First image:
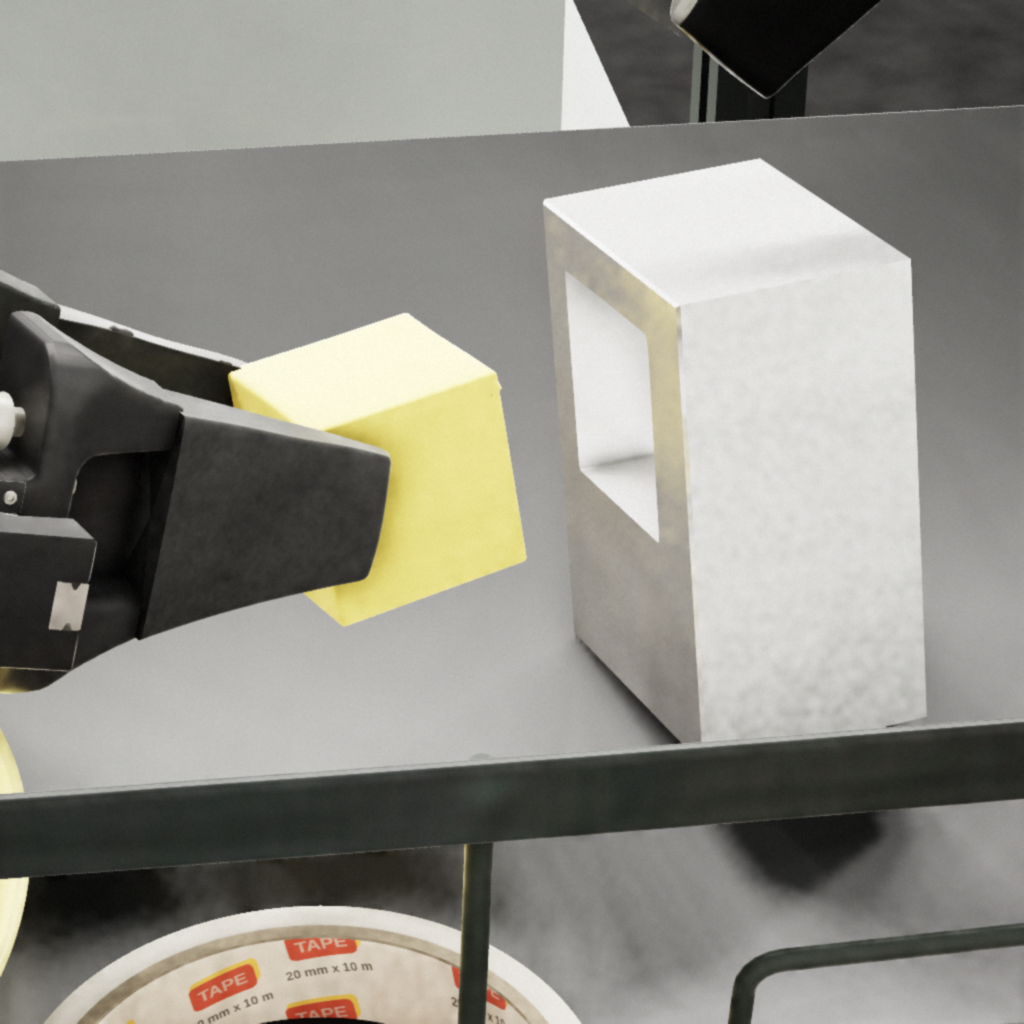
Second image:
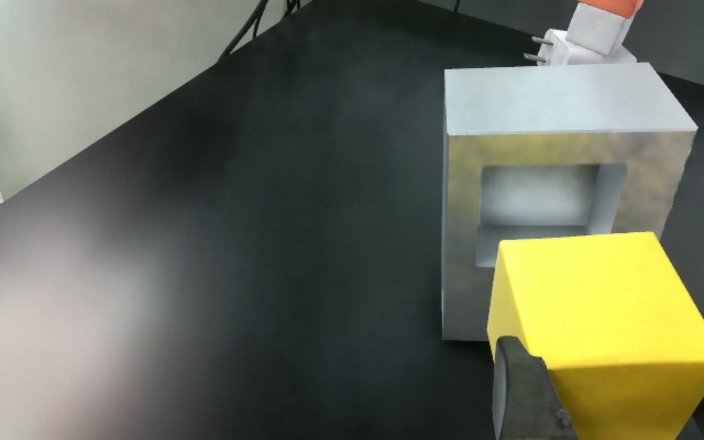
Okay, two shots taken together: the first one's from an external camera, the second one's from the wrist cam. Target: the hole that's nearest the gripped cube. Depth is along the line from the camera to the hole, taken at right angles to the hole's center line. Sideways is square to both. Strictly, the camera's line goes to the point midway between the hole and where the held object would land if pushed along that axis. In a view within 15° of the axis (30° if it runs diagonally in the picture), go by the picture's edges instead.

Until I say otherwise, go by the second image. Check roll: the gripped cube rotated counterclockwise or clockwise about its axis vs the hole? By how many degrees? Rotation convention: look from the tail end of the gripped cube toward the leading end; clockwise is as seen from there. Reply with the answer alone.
clockwise, 1°
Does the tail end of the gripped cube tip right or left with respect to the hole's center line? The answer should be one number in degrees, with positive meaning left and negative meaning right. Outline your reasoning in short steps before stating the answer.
Leading end at [562, 283]
30 mm back along its center line: [603, 394]
If it were straight, that would be at [589, 387]
The difference has a component of 12.0 px right
At about 5.18 px/mm, that's 12.0 / 5.18 = 2.3 mm
Its tail end leans asin(2.3 / 30) = 4° that way, so its leading end points left
=> -4
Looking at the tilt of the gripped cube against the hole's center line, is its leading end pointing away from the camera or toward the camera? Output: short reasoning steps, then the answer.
If it were straight, the gripped cube would be seen about 46° from end-on
It's seen about 53° from end-on
Its tail end leans 53 - 46 = 7° away from the camera, so its leading end points toward the camera
=> toward
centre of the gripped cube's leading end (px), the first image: [468, 434]
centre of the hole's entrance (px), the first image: [611, 404]
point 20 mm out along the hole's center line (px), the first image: [500, 427]
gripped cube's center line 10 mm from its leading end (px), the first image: [415, 452]
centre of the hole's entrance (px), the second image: [545, 219]
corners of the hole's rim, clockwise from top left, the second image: [481, 164], [629, 163], [602, 268], [474, 266]
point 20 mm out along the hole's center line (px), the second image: [557, 267]
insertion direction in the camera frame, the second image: [0.11, -0.62, 0.78]
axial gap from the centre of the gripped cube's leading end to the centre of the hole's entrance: 25.8 mm
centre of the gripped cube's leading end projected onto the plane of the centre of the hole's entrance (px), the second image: [546, 219]
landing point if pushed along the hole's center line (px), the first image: [612, 404]
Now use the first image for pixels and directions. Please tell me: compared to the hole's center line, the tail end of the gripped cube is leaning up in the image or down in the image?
down
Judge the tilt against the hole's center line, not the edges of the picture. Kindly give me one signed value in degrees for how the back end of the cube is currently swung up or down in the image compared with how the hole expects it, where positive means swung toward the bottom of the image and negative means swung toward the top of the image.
+7°
